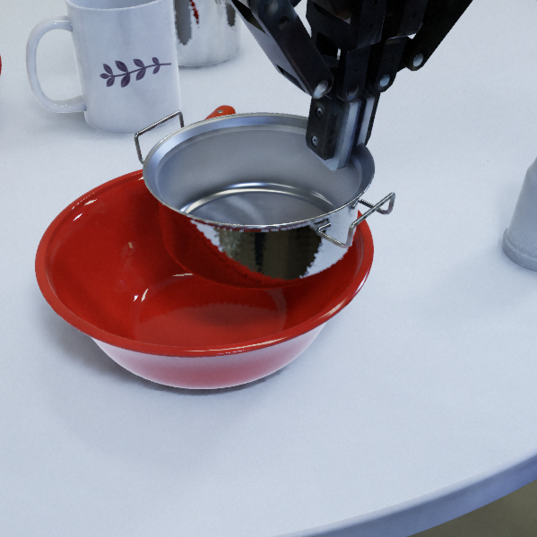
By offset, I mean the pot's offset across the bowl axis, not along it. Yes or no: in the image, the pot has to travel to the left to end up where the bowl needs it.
Yes

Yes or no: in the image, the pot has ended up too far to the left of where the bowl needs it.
No

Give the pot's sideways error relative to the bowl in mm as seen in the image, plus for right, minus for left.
+26.5 mm

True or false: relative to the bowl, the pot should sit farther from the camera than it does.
True
